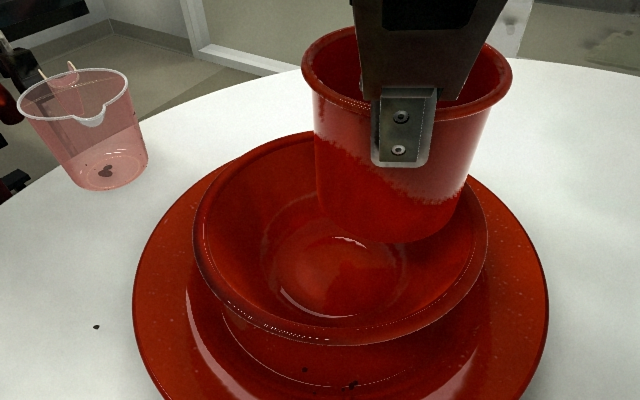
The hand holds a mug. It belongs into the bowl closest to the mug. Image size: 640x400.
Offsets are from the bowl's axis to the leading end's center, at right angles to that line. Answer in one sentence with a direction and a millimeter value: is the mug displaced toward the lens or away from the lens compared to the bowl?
It is displaced 10.2 mm away from the lens.

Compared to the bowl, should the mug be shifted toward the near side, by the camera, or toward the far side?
Toward the near side, 10.2 mm.

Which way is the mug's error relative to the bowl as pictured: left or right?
Right
